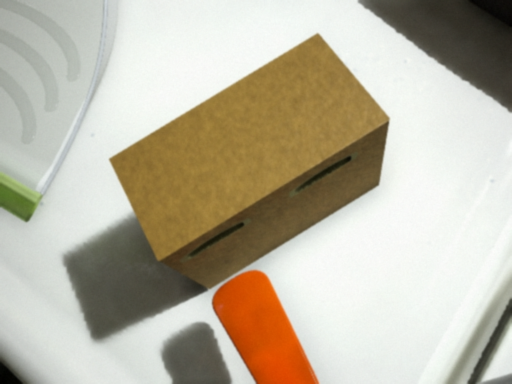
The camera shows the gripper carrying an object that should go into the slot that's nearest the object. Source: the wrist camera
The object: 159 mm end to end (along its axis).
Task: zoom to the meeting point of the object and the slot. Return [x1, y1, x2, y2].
[130, 154, 360, 384]
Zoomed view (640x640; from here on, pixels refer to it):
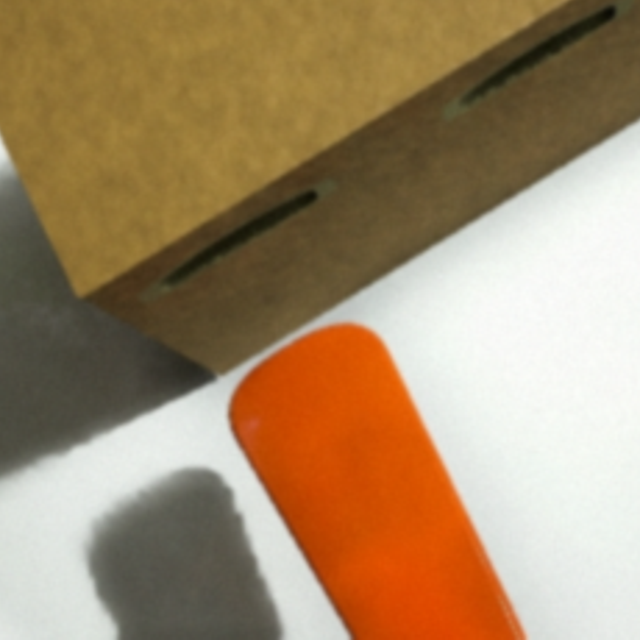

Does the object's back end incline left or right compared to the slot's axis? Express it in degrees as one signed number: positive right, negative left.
-1.0

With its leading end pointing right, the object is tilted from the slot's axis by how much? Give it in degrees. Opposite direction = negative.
1.0

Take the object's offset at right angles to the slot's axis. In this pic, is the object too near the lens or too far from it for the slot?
Too far

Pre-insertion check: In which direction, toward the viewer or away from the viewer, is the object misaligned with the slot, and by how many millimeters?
Away from the viewer, 11 mm

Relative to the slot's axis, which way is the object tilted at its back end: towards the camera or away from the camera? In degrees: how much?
Away, 0.2°
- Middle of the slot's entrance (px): [236, 239]
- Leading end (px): [286, 346]
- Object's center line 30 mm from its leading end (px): [398, 558]
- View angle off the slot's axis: 69.3°
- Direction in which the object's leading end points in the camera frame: [-0.47, -0.79, 0.39]
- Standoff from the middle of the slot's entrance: 13 mm
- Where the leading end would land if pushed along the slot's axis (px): [243, 267]
